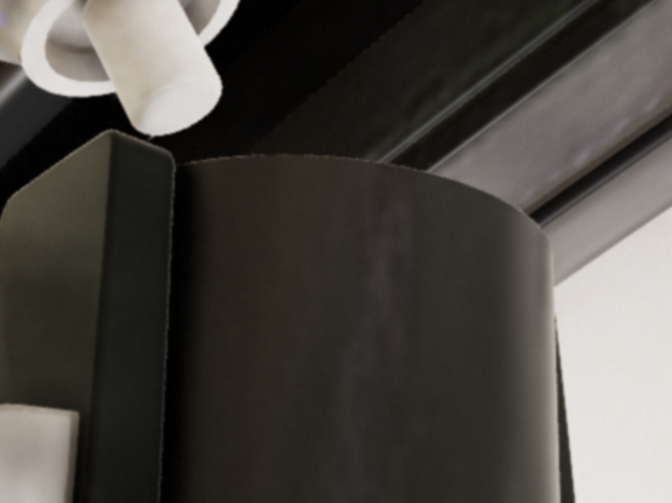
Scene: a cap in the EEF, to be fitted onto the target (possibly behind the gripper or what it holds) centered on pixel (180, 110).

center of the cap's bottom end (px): (318, 253)
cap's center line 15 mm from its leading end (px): (308, 385)
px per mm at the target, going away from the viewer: 3.8
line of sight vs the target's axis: 63 degrees
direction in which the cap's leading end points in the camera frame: [0.08, -0.88, 0.48]
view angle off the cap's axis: 69 degrees
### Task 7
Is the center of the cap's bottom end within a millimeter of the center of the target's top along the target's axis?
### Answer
no
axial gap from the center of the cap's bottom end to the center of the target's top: 24.4 mm
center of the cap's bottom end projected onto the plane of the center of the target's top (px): (225, 83)
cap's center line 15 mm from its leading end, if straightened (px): (382, 371)
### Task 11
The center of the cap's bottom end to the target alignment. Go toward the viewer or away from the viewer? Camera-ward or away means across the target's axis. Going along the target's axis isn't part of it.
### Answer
away
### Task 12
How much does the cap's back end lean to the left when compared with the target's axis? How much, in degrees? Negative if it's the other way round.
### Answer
30
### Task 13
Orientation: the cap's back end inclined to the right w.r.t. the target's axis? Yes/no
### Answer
no
